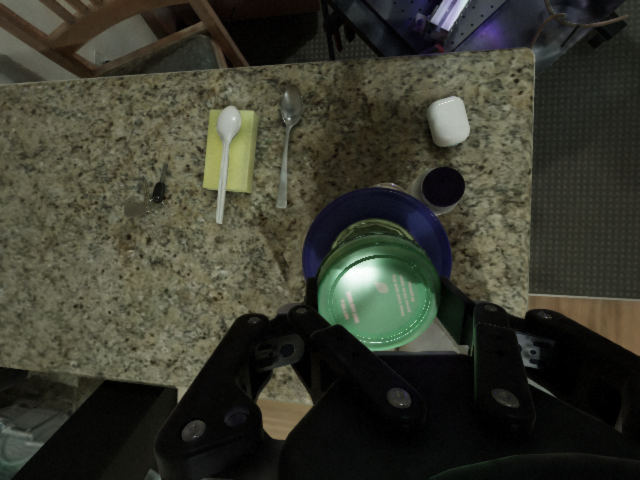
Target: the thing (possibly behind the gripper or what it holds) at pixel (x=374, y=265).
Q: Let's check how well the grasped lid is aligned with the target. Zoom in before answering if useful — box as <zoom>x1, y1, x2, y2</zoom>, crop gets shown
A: <zoom>230, 150, 480, 400</zoom>
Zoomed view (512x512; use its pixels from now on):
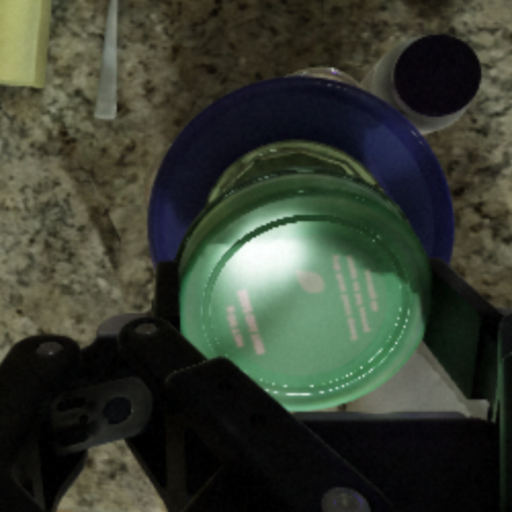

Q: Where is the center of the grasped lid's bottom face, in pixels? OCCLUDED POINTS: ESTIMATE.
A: (295, 283)

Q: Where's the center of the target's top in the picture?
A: (295, 236)

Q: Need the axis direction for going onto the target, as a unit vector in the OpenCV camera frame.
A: [0.15, 0.00, 0.99]

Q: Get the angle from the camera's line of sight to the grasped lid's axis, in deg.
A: 31.5°

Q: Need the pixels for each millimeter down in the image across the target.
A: 2.9

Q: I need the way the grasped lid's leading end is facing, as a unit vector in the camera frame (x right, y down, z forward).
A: [0.00, -0.33, 0.94]

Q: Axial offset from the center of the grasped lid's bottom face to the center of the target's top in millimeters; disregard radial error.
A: Unclear from nearly end-on: probably 15 to 36 mm. A look from the side would settle it.

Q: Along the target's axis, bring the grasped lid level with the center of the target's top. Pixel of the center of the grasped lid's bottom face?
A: (291, 267)

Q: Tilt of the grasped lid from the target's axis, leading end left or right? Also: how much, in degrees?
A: left, 8.2°

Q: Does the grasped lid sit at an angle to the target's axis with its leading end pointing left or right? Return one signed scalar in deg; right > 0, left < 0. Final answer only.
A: -8.2

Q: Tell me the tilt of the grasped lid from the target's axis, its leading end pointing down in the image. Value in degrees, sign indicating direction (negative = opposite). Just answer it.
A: -19.4

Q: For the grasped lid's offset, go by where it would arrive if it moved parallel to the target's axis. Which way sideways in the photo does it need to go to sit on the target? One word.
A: right

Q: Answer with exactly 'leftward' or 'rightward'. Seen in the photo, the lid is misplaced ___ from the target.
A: leftward

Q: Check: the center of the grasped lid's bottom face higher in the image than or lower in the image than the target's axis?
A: lower

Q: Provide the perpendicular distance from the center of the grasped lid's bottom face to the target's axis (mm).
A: 10.7 mm
